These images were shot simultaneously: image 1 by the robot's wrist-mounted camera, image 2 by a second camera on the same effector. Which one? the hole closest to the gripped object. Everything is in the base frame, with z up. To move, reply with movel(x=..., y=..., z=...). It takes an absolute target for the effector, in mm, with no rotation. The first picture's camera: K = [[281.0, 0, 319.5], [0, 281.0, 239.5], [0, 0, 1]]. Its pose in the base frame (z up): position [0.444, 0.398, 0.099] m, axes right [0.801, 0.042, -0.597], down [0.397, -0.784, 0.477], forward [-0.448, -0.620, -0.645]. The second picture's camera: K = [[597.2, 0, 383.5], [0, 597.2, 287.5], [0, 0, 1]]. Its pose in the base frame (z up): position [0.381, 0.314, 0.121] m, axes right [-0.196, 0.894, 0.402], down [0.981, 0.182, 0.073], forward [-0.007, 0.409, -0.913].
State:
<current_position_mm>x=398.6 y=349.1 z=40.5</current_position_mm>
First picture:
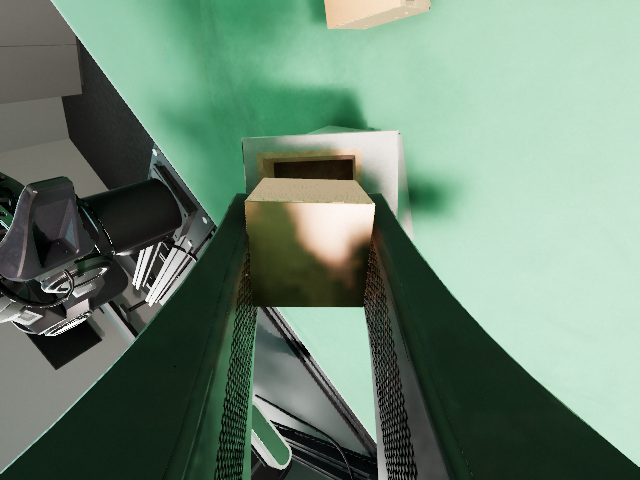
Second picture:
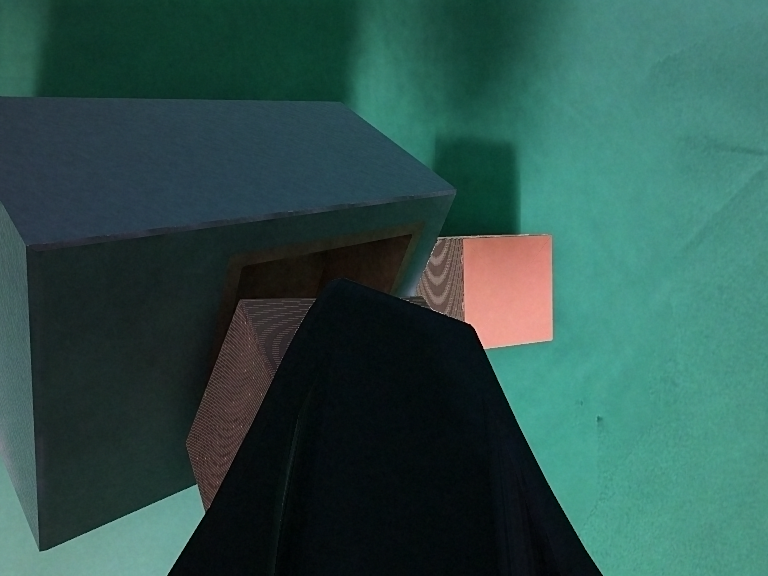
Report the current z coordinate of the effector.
40.5
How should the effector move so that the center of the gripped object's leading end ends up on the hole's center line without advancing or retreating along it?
movel(x=396.6, y=354.7, z=38.3)
